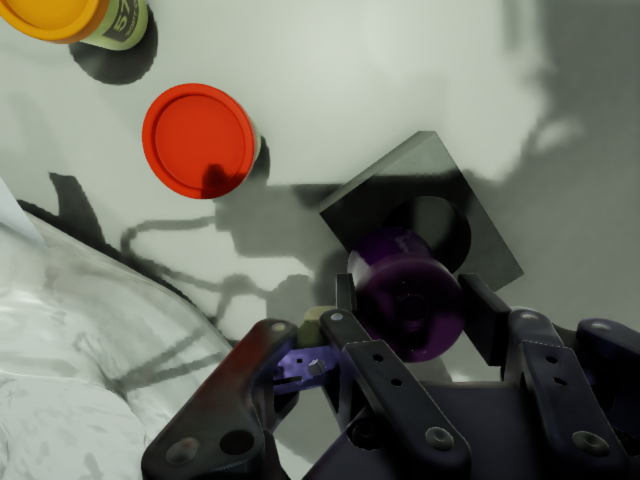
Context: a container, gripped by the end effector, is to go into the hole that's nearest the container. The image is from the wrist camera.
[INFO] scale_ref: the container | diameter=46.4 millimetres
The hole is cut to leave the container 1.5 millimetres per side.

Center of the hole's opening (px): (424, 241)
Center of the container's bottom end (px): (390, 267)
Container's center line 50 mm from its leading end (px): (409, 310)
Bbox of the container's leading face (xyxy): [347, 226, 433, 306]
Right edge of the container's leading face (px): (433, 268)
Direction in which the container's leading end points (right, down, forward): [0.03, -0.28, 0.96]
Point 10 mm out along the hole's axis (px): (429, 247)
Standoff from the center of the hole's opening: 1.5 mm
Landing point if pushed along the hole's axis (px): (389, 266)

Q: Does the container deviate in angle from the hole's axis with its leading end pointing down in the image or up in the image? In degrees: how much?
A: 0 deg

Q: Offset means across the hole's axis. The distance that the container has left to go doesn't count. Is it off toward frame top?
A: No
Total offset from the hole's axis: 22.5 mm
